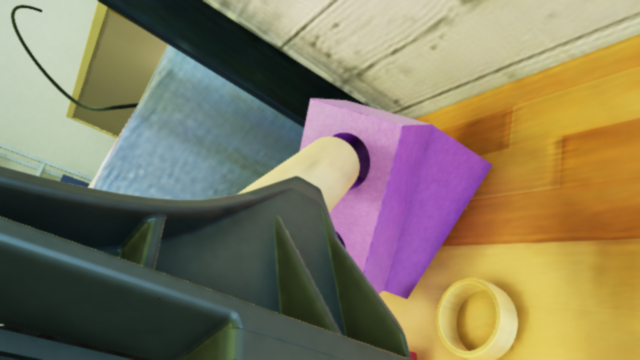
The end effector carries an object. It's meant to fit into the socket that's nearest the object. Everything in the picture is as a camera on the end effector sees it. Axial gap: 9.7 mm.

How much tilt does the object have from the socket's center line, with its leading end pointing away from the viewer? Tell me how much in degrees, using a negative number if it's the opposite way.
11

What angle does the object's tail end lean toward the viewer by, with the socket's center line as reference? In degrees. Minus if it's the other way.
11

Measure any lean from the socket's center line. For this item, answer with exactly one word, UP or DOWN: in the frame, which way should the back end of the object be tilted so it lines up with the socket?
UP

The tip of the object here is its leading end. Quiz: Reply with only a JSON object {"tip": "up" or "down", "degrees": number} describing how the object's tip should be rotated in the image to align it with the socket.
{"tip": "down", "degrees": 13}

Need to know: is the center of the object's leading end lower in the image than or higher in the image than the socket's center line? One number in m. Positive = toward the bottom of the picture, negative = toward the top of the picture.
0.0004

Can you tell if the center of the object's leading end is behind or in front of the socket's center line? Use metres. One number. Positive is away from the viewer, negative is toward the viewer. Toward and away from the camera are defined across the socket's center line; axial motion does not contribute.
0.0015

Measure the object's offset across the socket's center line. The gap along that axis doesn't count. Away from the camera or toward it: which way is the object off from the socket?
away

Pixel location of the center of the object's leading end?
(332, 164)

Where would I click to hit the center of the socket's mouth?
(344, 161)

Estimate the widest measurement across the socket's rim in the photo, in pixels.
58 px

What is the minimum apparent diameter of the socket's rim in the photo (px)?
49 px

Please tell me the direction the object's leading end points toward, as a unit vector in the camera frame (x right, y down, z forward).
[0.35, -0.32, 0.88]

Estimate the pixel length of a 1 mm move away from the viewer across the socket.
1.6

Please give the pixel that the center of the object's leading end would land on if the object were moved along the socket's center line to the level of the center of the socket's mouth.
(341, 162)

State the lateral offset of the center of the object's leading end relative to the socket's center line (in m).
0.0016 m
